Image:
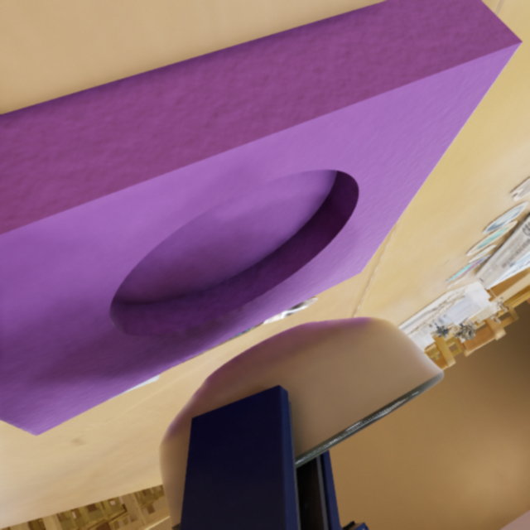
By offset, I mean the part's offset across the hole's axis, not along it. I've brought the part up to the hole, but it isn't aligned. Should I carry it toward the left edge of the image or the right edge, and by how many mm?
The right edge, 9.7 mm
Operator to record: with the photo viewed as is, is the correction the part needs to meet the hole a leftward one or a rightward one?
Rightward
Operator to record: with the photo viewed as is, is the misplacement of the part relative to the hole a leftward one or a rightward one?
Leftward
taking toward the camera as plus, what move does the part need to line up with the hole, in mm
+20.8 mm
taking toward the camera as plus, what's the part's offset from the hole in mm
-20.8 mm
